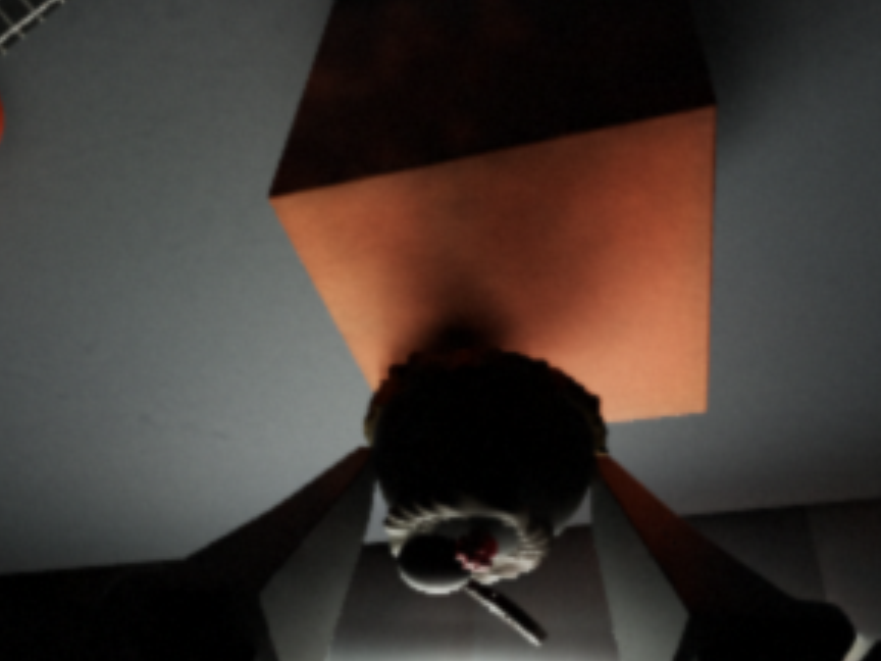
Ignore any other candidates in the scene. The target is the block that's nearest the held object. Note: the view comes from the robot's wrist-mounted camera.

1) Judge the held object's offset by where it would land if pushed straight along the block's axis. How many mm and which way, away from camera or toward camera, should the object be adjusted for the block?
15 mm toward the camera.

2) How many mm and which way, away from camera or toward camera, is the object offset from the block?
15 mm away from the camera.

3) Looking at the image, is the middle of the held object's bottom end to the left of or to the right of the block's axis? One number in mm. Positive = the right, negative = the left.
-7

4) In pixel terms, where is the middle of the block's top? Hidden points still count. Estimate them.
[517, 320]

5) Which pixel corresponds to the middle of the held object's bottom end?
[486, 430]

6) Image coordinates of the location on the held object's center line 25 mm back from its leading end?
[480, 508]

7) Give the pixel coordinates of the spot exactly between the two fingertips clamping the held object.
[490, 461]

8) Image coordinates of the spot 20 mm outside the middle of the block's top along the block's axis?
[516, 374]

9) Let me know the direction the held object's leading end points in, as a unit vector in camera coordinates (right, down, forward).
[0.08, -0.83, 0.56]

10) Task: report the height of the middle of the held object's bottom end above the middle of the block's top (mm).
27

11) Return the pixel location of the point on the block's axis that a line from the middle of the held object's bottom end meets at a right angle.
[515, 395]

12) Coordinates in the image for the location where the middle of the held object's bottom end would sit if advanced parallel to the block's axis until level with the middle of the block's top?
[490, 357]

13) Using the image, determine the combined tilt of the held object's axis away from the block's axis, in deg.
1

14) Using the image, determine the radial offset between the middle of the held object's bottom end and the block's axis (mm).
17
